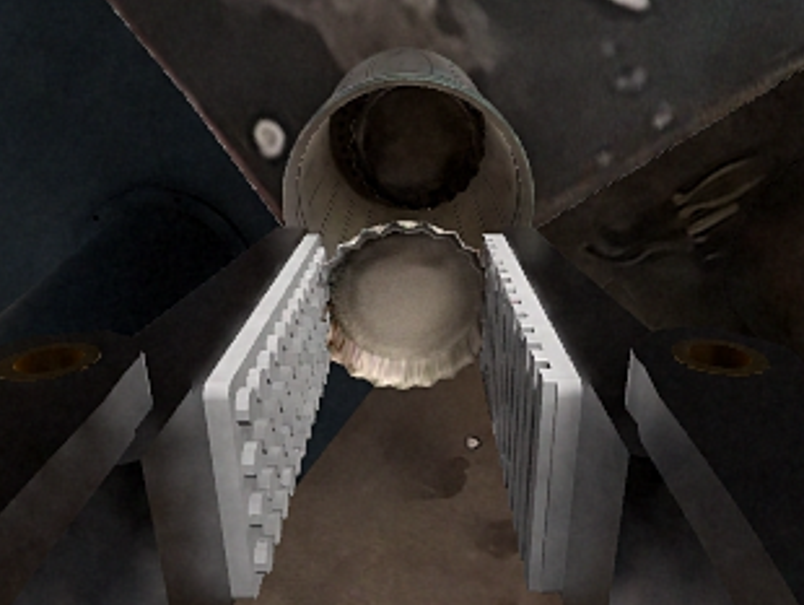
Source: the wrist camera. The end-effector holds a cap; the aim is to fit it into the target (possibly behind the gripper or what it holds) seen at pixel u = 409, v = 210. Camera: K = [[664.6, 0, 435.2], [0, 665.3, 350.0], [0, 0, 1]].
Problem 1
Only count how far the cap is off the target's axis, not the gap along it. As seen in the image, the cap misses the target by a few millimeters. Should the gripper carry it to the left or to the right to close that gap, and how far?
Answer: To the right, 1 mm

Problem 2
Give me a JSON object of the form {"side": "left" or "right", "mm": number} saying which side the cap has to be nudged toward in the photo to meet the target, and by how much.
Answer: {"side": "right", "mm": 1}

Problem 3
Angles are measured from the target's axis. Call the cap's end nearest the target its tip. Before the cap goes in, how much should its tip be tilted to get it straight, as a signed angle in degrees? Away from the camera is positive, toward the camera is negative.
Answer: +5°

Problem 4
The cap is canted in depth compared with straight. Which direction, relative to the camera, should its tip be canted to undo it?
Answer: Away from the camera

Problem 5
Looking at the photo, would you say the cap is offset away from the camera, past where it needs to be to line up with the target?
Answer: Yes

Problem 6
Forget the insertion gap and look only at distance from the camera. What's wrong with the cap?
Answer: Too far from the camera.
